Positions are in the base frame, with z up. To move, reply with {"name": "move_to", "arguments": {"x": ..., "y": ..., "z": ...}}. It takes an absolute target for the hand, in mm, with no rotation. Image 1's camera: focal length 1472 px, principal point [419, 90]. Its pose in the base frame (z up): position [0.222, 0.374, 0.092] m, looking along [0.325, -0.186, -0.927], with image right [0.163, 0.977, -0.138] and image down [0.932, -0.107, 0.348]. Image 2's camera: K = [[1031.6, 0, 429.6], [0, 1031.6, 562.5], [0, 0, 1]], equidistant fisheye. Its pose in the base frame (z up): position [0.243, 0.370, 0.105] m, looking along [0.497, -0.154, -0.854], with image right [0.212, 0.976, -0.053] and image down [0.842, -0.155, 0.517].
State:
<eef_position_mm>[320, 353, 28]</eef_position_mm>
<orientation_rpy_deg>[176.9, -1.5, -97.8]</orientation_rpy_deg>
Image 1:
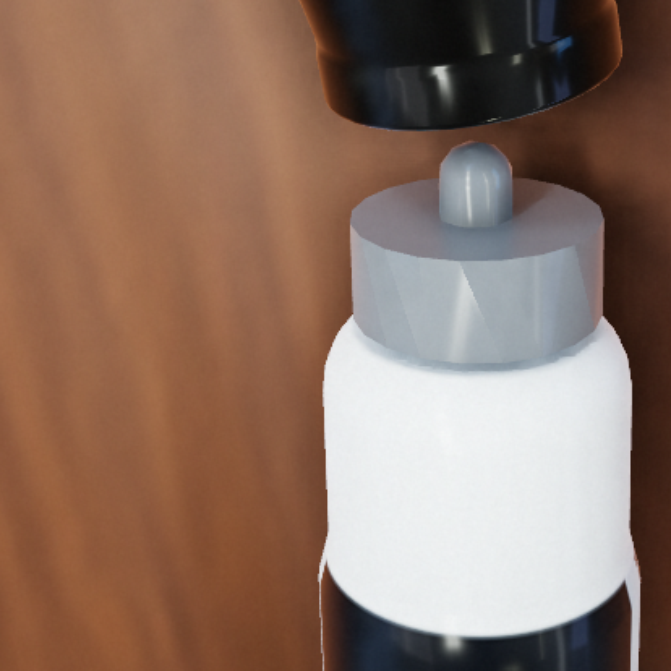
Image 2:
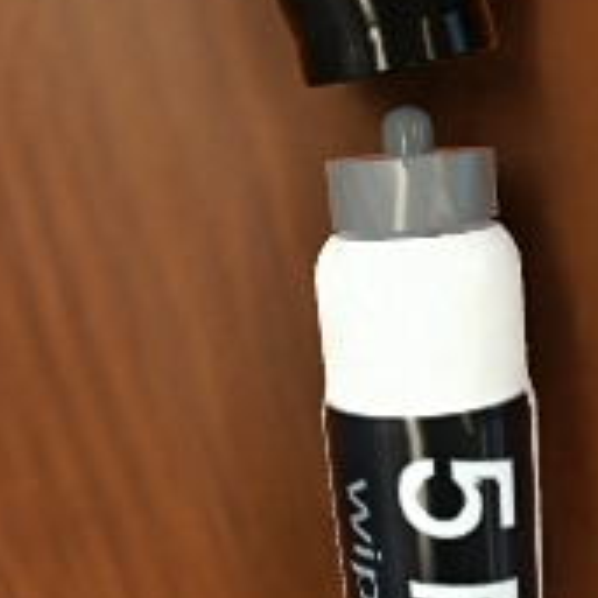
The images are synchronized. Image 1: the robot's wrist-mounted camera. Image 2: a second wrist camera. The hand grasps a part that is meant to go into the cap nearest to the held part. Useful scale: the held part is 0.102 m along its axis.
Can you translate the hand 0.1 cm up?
{"name": "move_to", "arguments": {"x": 320, "y": 353, "z": 29}}
